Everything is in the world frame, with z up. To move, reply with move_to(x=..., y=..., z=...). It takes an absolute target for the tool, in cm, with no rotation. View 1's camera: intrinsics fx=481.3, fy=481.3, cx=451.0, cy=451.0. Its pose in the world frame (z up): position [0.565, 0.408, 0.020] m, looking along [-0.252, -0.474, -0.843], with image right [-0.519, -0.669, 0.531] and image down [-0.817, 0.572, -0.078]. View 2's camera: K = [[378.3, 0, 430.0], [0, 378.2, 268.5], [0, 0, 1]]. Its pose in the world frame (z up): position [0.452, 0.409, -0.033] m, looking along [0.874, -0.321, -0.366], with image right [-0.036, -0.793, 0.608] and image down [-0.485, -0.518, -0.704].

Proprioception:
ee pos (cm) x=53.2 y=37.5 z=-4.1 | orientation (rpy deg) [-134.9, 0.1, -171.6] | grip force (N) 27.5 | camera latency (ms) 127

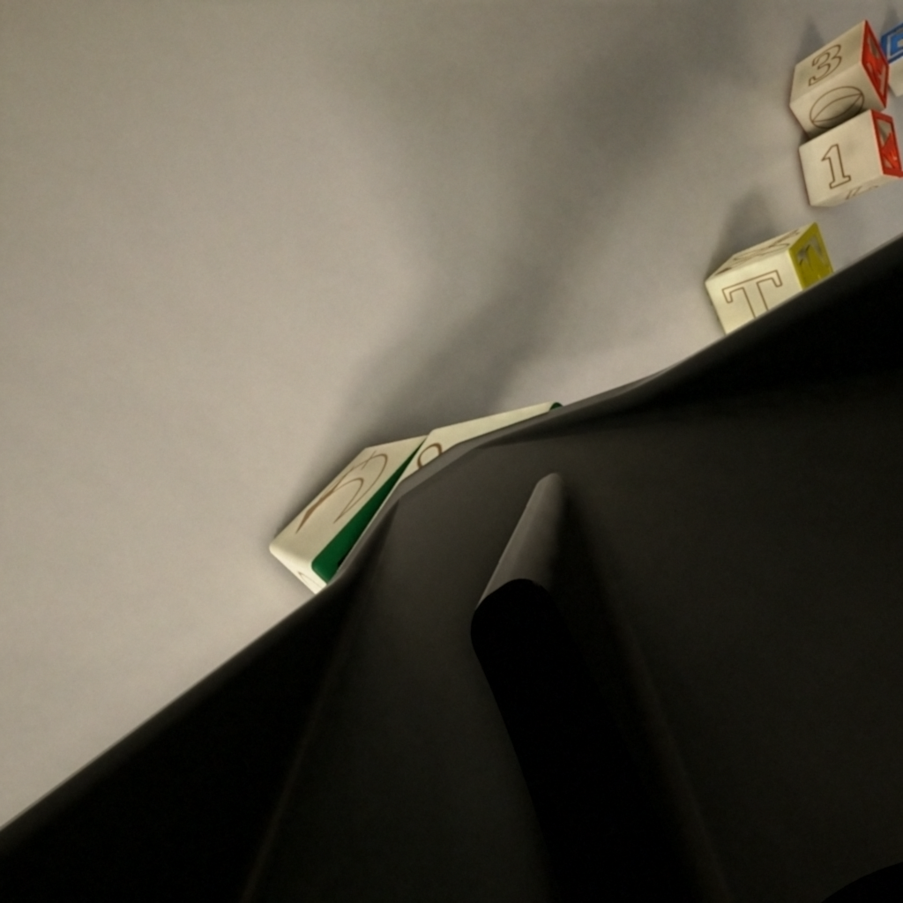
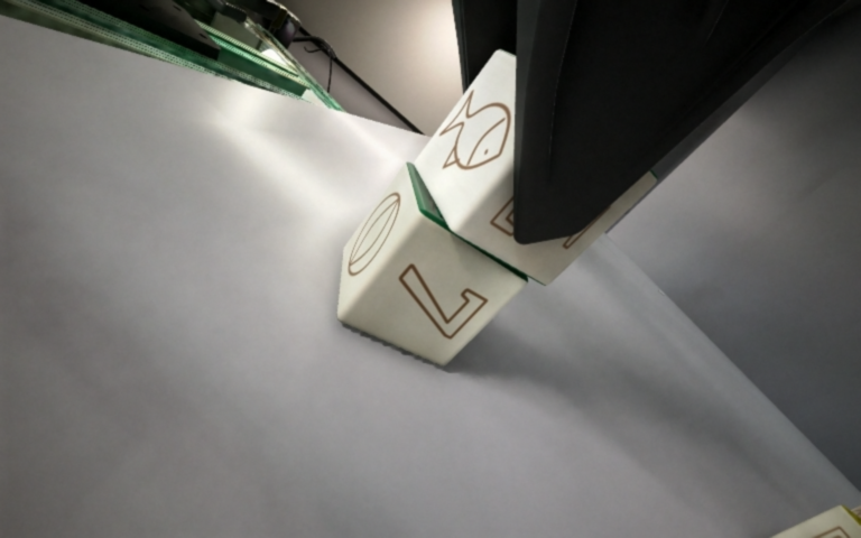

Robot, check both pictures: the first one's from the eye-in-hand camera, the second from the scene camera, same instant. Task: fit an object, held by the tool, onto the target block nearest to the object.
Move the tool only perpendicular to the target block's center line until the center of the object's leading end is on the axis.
move_to(x=53.3, y=37.8, z=-4.1)

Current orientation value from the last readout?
[-134.9, 0.1, -171.6]
